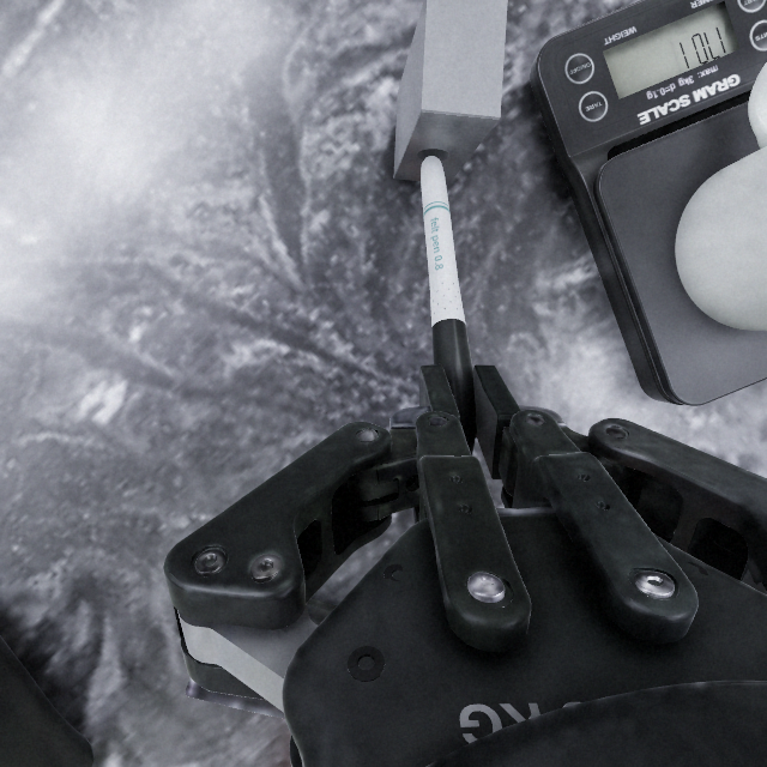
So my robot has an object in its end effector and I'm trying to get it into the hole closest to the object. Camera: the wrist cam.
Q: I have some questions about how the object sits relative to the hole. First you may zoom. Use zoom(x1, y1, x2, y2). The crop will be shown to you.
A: zoom(380, 100, 520, 240)
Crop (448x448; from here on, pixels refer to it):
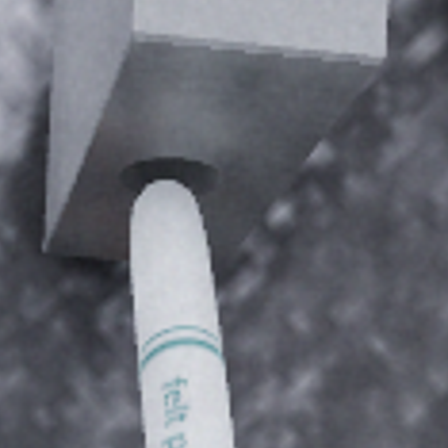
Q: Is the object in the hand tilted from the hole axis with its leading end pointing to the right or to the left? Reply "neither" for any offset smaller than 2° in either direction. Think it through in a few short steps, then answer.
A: Leading end at (162, 195)
30 mm back along its center line: (180, 358)
If it were straight, that would be at (151, 417)
The difference has a component of 25.9 px to the right
At about 7.44 px/mm, that's 25.9 / 7.44 = 3.5 mm
Its tail end leans asin(3.5 / 30) = 7° that way, so its leading end points to the left
Final answer: left
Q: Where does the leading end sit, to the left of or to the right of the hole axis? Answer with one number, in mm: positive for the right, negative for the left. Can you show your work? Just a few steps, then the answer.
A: Leading end at (162, 195), hole at (170, 178)
Gap along the axis ≈ 3.3 mm
Pushed straight in, it lands at (164, 171)
Its miss has a component of 6.4 px to the left
Scale that way ≈ 7.23 px/mm
Offset = 6.4 / 7.23 = 0.9 mm
Final answer: -0.9
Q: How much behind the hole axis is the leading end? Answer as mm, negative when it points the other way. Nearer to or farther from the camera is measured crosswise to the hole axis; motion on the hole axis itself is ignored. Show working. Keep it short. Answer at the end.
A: Leading end at (162, 195), hole at (170, 178)
Gap along the axis ≈ 3.3 mm
Pushed straight in, it lands at (164, 171)
Its miss has a component of 7.2 px toward the viewer
Scale that way ≈ 2.79 px/mm
Offset = 7.2 / 2.79 = 2.6 mm
Final answer: -2.6
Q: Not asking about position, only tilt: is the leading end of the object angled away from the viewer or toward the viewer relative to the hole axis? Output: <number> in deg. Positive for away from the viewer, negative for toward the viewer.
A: 30
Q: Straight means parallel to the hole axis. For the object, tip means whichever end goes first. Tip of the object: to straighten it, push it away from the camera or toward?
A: Toward
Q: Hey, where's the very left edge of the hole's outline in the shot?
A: (117, 177)
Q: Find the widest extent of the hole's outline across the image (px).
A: 104
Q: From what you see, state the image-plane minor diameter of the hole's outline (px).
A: 40
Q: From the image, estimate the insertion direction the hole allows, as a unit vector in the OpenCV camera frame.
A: [0.05, -1.00, -0.08]
